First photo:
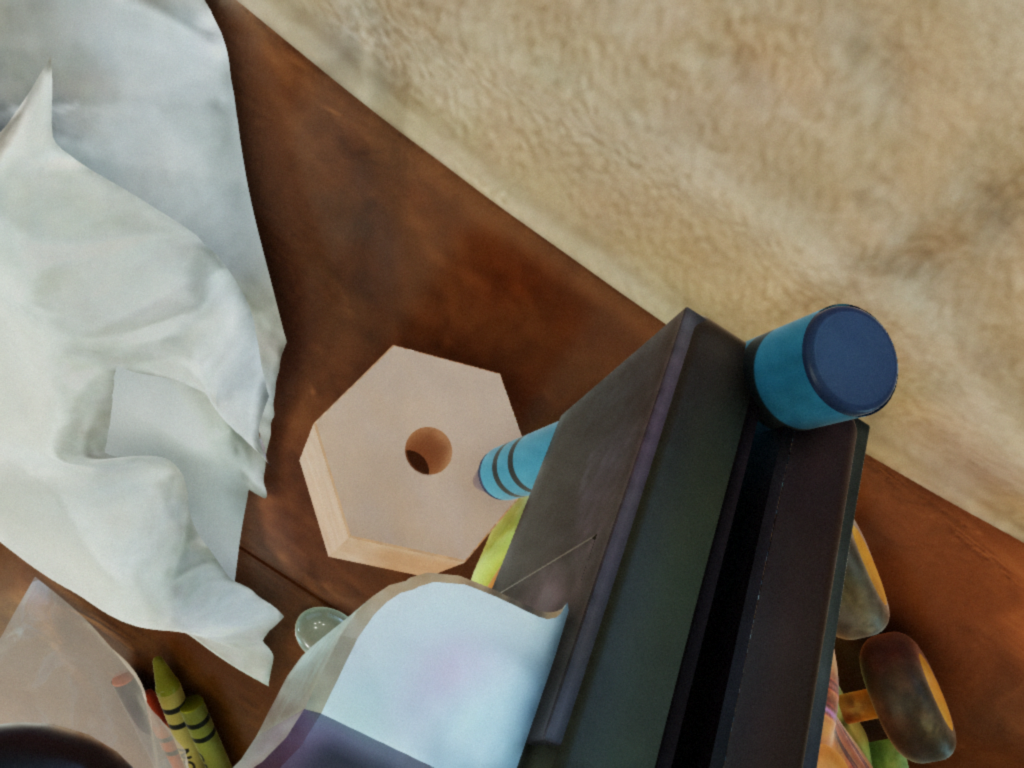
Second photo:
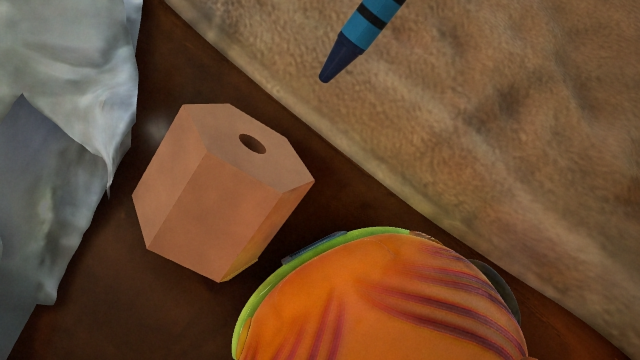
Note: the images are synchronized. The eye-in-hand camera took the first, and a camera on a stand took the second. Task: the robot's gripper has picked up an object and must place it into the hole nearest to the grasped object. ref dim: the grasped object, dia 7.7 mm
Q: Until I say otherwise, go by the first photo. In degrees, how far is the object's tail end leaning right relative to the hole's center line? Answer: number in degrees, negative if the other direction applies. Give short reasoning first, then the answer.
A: Leading end at [480, 481]
50 mm back along its center line: [621, 434]
If it were straight, that would be at [607, 395]
The difference has a component of 14.1 px right
At about 9.02 px/mm, that's 14.1 / 9.02 = 1.6 mm
Its tail end leans asin(1.6 / 50) = 2° that way, so its leading end points left
Final answer: 2

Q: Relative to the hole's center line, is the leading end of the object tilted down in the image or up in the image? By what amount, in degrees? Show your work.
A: Leading end at [480, 481]
50 mm back along its center line: [621, 434]
If it were straight, that would be at [607, 395]
The difference has a component of 38.1 px down in the image
At about 9.42 px/mm, that's 38.1 / 9.42 = 4.0 mm
Its tail end leans asin(4.0 / 50) = 5° that way, so its leading end points up in the image
Final answer: Up, 5°

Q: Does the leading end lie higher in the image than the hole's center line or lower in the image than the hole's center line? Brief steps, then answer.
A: Leading end at [480, 481], hole at [428, 450]
Gap along the axis ≈ 27.6 mm
Pushed straight in, it lands at [440, 508]
Its miss has a component of 56.8 px down in the image
Scale that way ≈ 5.39 px/mm
Offset = 56.8 / 5.39 = 10.5 mm
Final answer: Lower

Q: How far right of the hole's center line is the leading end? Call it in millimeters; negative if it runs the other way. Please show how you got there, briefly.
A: Leading end at [480, 481], hole at [428, 450]
Gap along the axis ≈ 27.6 mm
Pushed straight in, it lands at [440, 508]
Its miss has a component of 13.4 px right
Scale that way ≈ 5.35 px/mm
Offset = 13.4 / 5.35 = 2.5 mm
Final answer: 2.5

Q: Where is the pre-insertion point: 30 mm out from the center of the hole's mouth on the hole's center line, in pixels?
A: [469, 410]

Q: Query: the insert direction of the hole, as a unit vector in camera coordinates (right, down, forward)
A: [-0.29, 0.28, 0.92]

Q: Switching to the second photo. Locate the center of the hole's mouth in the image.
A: [252, 143]

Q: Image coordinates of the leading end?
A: [321, 81]

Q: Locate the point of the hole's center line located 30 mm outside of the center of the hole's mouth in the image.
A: [311, 53]

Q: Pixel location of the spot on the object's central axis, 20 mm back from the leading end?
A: [375, 12]

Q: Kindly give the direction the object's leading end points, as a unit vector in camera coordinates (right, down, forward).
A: [-0.60, 0.68, 0.42]

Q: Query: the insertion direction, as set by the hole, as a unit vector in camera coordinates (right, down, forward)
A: [-0.56, 0.74, 0.37]

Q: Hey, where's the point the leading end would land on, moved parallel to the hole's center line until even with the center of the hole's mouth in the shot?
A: [263, 166]

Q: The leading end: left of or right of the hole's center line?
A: Right

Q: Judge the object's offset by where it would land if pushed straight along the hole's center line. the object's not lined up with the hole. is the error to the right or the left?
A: to the right

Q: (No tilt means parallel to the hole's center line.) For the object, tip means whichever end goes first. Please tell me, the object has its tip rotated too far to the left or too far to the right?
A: Too far to the left.

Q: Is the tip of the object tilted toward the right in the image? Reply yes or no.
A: no
